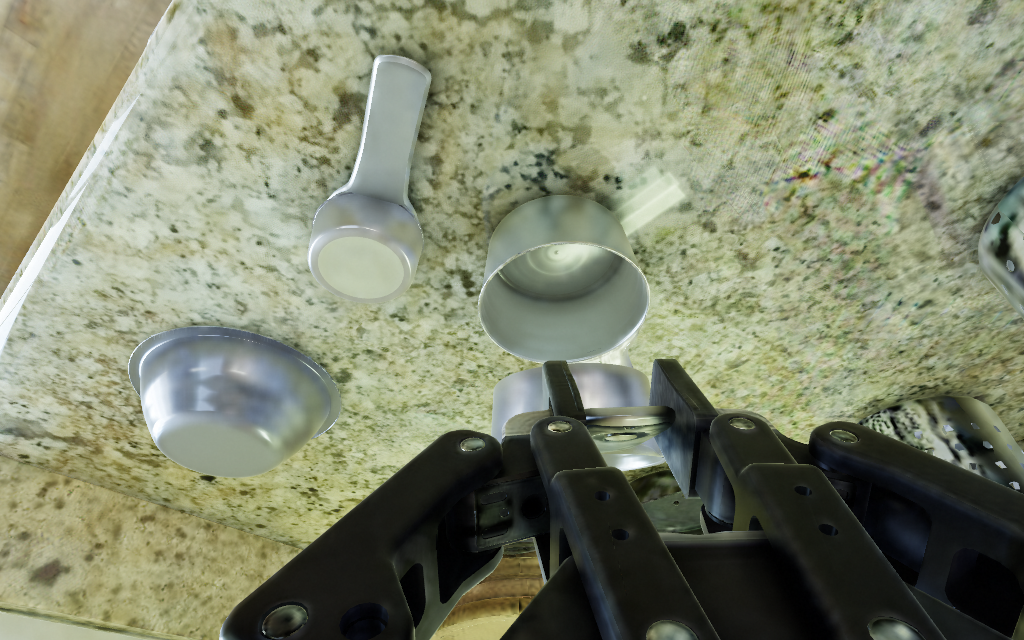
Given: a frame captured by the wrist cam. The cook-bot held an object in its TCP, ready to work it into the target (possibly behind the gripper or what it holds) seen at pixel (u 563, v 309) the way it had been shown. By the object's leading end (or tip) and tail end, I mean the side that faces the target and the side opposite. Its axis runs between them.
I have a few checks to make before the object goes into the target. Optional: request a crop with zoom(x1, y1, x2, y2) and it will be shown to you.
zoom(290, 180, 680, 570)
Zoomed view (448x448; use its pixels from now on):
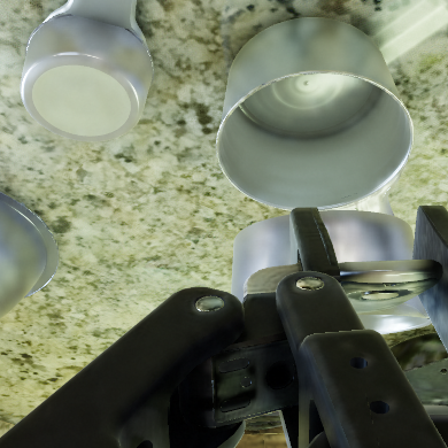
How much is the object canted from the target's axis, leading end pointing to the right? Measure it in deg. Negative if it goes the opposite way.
2
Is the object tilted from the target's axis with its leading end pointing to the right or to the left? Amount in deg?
Right, 2 deg
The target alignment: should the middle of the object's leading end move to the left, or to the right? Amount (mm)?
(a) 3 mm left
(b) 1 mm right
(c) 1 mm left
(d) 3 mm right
b
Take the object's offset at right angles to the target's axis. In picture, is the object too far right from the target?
No
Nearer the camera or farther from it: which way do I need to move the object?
Farther from it.
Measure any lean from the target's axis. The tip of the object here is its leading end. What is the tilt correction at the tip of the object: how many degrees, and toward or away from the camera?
23° away from the camera
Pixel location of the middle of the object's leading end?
(321, 233)
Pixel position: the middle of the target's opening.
(314, 149)
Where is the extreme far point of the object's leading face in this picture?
(325, 252)
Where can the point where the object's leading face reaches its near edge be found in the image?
(317, 209)
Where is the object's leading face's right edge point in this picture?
(410, 227)
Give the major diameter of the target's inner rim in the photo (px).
192 px
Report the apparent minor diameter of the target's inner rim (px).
134 px
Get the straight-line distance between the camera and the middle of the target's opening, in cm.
29.1 cm
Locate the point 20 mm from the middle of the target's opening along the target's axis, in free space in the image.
(318, 183)
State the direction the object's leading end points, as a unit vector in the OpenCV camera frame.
[-0.04, -0.93, 0.35]
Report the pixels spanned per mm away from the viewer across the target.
1.6
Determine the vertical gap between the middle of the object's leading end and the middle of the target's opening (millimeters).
53 mm
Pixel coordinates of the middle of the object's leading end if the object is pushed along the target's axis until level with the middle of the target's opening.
(310, 134)
